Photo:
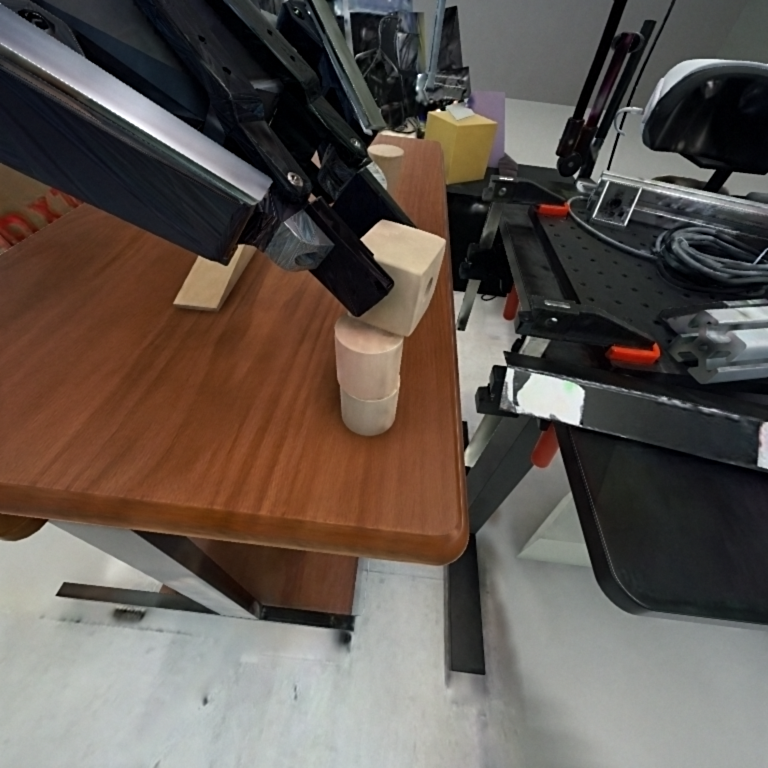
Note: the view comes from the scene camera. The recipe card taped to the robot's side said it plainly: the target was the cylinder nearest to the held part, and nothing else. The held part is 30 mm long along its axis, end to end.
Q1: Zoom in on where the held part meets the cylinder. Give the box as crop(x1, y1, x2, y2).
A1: crop(320, 220, 490, 390)
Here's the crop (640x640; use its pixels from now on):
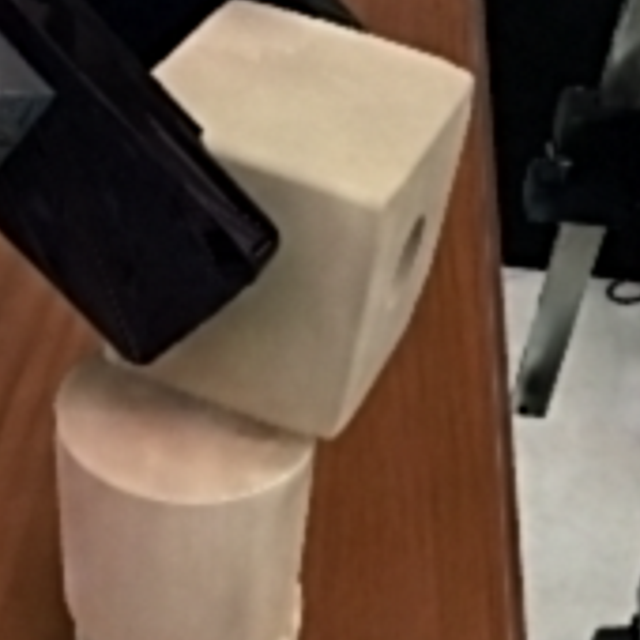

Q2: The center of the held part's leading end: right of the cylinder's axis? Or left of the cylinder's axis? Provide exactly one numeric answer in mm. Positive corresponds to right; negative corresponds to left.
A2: 8.1

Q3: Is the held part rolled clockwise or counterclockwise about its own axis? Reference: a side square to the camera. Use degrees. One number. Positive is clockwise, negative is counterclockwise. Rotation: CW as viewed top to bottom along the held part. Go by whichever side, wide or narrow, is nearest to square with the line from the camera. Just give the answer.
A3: 17

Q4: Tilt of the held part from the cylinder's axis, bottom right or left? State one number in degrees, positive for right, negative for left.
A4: -2

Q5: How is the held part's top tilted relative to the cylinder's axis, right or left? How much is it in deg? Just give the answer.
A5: 2° right

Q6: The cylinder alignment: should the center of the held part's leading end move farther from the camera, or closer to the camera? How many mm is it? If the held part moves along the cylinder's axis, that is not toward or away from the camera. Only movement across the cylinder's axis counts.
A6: 11.9 mm closer

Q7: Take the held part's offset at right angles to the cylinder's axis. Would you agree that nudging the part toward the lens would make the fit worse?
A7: No

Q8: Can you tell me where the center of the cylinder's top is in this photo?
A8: (187, 408)

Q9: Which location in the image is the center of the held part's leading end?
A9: (266, 333)

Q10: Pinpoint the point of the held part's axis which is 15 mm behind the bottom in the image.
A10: (284, 219)

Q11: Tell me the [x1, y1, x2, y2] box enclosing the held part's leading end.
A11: [97, 231, 420, 453]

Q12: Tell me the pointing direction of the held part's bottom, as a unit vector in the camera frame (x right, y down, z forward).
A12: [-0.11, 0.64, 0.76]

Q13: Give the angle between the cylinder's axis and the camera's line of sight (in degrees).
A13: 50

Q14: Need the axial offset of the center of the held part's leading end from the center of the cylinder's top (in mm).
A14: 2.1

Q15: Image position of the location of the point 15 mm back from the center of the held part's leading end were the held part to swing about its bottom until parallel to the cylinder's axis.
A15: (279, 218)

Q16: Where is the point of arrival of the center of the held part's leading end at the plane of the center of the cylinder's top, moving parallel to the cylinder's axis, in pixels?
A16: (265, 348)

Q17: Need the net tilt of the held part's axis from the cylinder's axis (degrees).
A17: 2
